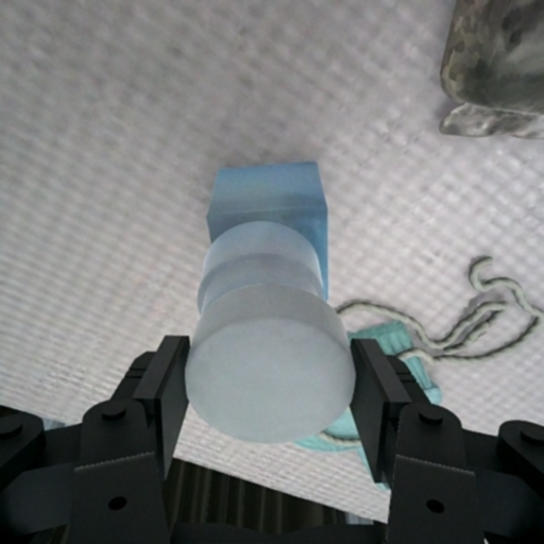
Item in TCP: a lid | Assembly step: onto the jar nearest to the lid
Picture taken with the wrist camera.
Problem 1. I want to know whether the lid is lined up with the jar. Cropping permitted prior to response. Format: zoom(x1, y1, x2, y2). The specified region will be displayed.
zoom(160, 170, 410, 420)
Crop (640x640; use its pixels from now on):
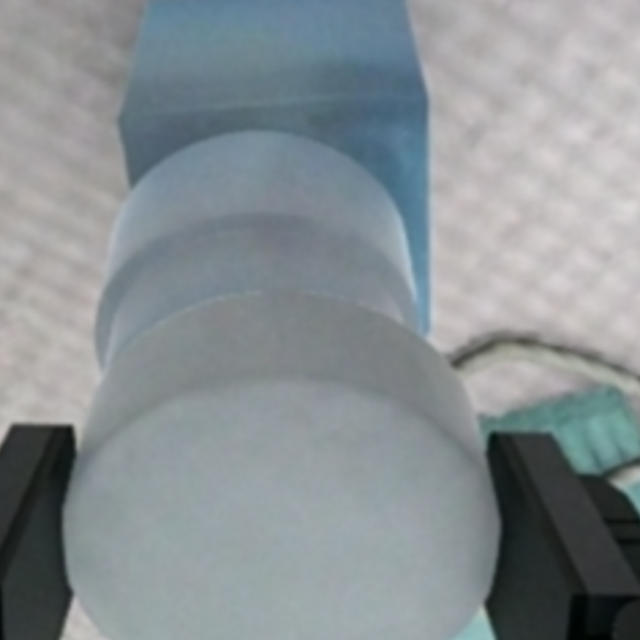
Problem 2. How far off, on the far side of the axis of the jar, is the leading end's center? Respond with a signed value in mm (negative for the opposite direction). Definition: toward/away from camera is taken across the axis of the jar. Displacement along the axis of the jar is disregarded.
-8
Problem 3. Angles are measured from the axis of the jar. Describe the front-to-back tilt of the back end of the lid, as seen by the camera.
Leaning toward the camera
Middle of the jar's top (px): (257,420)
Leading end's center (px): (281,454)
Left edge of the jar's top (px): (97,421)
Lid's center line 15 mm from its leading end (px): (280,538)
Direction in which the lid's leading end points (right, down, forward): [0.00, -0.50, 0.86]
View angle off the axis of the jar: 43.6 degrees
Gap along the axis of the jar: 15 mm
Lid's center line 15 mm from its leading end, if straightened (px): (282,547)
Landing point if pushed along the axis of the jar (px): (280,377)
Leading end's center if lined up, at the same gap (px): (256,498)
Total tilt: 5.5 degrees
